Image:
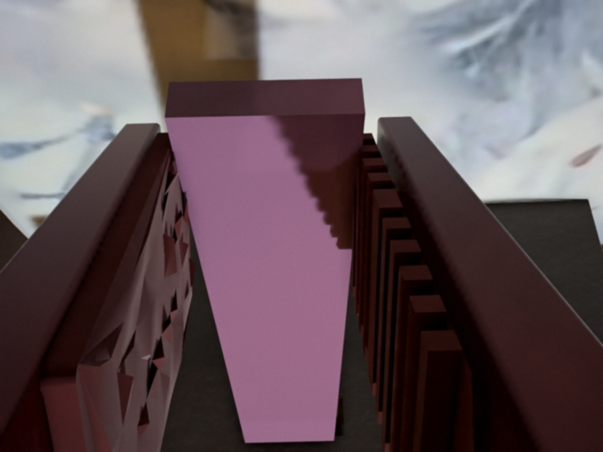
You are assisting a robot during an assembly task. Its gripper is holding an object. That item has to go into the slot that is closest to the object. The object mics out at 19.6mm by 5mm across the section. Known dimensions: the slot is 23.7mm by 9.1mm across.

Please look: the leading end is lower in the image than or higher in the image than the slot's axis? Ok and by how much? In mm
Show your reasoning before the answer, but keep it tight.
Leading end at [289, 430], slot at [292, 417]
Gap along the axis ≈ 5.4 mm
Pushed straight in, it lands at [289, 435]
Its miss has a component of 17.6 px toward the bottom of the picture
Scale that way ≈ 4.41 px/mm
Offset = 17.6 / 4.41 = 4.0 mm
So: lower, 4.0 mm

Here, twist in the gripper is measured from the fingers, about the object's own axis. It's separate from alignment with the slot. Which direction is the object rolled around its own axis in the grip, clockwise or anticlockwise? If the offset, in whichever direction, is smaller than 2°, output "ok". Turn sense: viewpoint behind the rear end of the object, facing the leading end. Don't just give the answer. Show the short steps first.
Across its leading end, its midline runs from [245, 431] to [333, 429]
Square in the fingers, that would run from [245, 432] to [333, 428]
So it's rolled about 1° clockwise
So: ok

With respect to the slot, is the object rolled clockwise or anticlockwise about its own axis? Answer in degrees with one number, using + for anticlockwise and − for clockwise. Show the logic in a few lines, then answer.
Across its leading end, its midline runs from [245, 431] to [333, 429]
Matched to the slot, that would run from [245, 432] to [333, 428]
So it's rolled about 1° clockwise
So: -1

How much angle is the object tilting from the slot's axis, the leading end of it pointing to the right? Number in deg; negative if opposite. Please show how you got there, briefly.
Leading end at [289, 430]
50 mm back along its center line: [282, 330]
If it were straight, that would be at [285, 368]
The difference has a component of 3.5 px to the left
At about 6.24 px/mm, that's 3.5 / 6.24 = 0.6 mm
Its rear end leans asin(0.6 / 50) = 1° that way, so its leading end points to the right
So: 1

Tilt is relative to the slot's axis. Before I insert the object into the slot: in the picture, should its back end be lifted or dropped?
Dropped

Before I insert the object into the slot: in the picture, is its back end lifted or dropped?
Lifted

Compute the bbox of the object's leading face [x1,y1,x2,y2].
[245, 418, 333, 442]

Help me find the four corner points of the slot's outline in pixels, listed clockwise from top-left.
[242, 400], [342, 396], [344, 435], [242, 439]

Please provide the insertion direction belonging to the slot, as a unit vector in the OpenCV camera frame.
[0.00, 0.46, 0.89]

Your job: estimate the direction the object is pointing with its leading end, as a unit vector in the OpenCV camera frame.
[0.01, 0.57, 0.82]

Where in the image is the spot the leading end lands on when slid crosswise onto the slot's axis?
[292, 412]
